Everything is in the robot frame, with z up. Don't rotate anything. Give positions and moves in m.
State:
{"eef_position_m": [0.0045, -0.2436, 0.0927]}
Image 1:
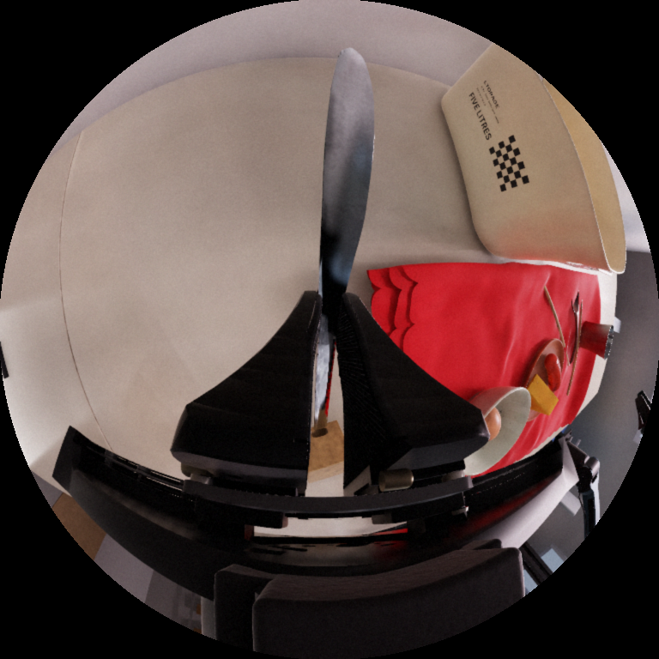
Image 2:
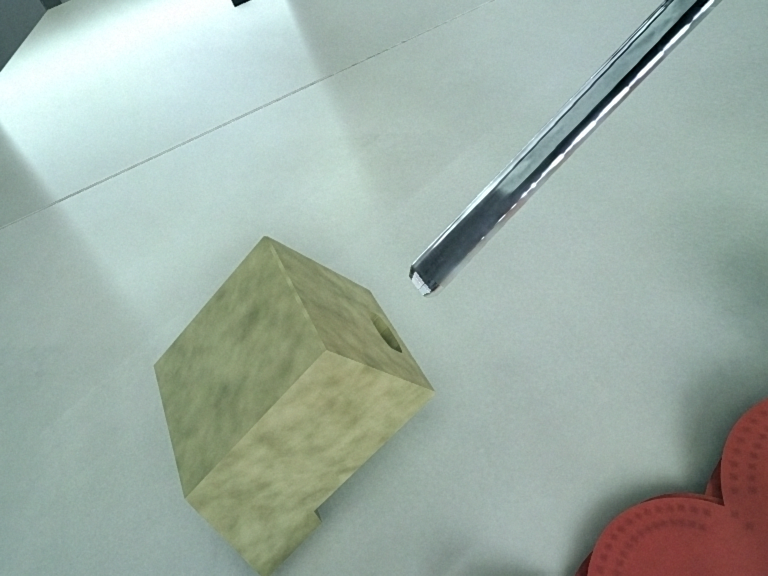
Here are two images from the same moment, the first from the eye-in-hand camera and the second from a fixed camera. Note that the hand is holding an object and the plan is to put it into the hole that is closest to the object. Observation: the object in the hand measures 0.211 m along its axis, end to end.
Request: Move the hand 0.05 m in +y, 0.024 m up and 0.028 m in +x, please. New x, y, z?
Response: [0.0325, -0.1936, 0.1167]
